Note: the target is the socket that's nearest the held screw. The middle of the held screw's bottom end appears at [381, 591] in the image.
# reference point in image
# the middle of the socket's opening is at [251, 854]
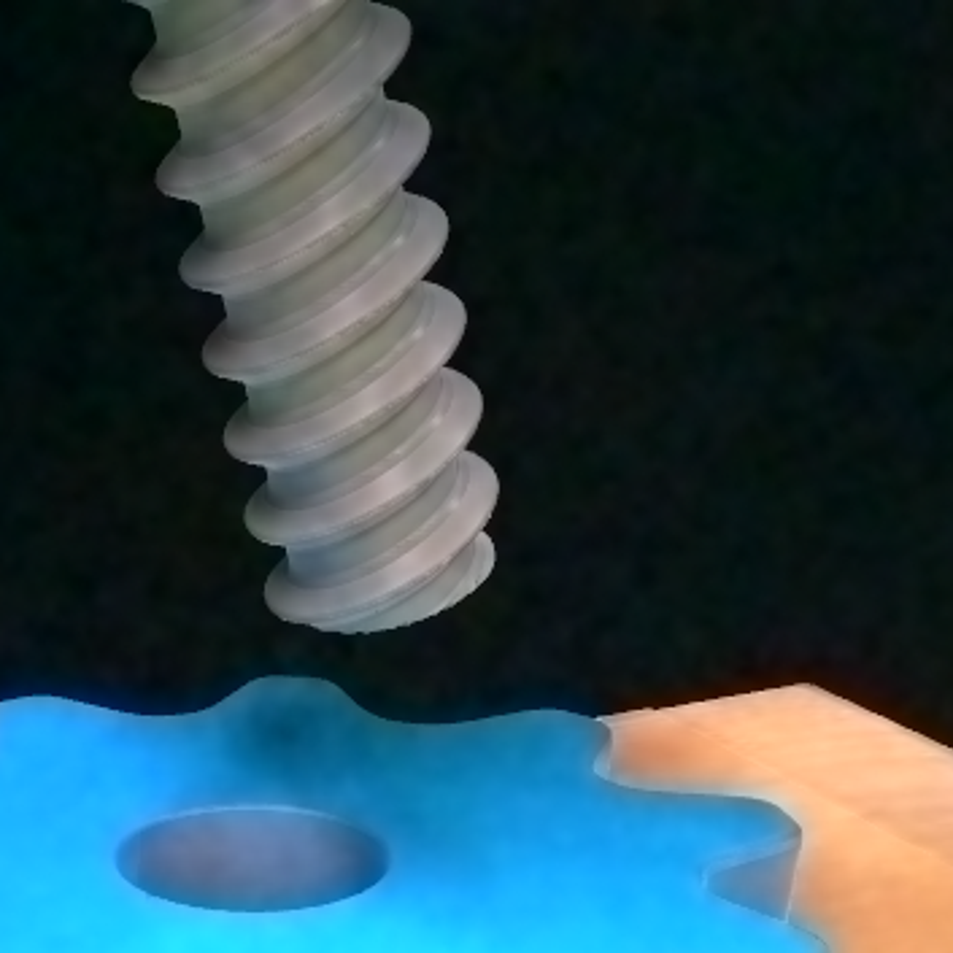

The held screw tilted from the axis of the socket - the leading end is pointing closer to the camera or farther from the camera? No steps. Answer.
farther

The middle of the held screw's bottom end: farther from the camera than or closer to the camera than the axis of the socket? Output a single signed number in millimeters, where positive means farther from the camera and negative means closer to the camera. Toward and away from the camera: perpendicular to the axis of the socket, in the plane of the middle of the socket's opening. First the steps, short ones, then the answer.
Leading end at [381, 591], socket at [251, 854]
Gap along the axis ≈ 11.3 mm
Pushed straight in, it lands at [364, 812]
Its miss has a component of 44.0 px farther from the camera
Scale that way ≈ 7.72 px/mm
Offset = 44.0 / 7.72 = 5.7 mm
Final answer: 5.7

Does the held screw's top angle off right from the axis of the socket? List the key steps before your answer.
Leading end at [381, 591]
20 mm back along its center line: [285, 173]
If it were straight, that would be at [415, 133]
The difference has a component of 127.8 px left
At about 23.6 px/mm, that's 127.8 / 23.6 = 5.4 mm
Its top leans asin(5.4 / 20) = 16° that way, so its leading end points right
Final answer: no

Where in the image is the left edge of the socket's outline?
[115, 852]

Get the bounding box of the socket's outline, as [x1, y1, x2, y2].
[116, 804, 387, 909]

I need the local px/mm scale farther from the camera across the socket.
8.0

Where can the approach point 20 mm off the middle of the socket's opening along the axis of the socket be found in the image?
[270, 436]
